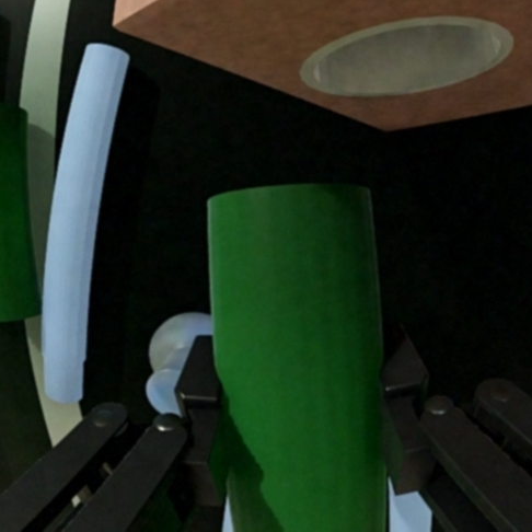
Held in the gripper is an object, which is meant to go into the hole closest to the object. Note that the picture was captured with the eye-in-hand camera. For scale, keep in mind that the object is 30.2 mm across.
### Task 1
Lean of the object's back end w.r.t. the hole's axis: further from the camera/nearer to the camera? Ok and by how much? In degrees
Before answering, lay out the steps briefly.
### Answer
If it were straight, the object would be seen about 90° from end-on
It's seen about 81° from end-on
Its back end leans 90 - 81 = 9° nearer to the camera, so its leading end points further from the camera
So: nearer, 9°
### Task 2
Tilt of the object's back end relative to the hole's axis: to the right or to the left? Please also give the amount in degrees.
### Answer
right, 1°
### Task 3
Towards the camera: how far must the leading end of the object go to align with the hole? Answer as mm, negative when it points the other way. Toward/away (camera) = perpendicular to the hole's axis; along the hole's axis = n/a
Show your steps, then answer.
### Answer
Leading end at (289, 200), hole at (408, 66)
Gap along the axis ≈ 21.8 mm
Pushed straight in, it lands at (281, 88)
Its miss has a component of 8.7 px further from the camera
Scale that way ≈ 1.62 px/mm
Offset = 8.7 / 1.62 = 5.4 mm
So: 5.4
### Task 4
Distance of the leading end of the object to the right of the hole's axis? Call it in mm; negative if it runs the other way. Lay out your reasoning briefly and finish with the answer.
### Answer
Leading end at (289, 200), hole at (408, 66)
Gap along the axis ≈ 21.8 mm
Pushed straight in, it lands at (281, 88)
Its miss has a component of 129.2 px to the left
Scale that way ≈ 5.29 px/mm
Offset = 129.2 / 5.29 = 24.4 mm
So: -24.4
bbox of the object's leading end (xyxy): [208, 183, 369, 210]
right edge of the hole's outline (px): (494, 57)
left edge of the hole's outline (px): (314, 76)
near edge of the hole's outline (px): (423, 25)
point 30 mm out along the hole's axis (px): (427, 234)
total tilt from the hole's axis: 8°
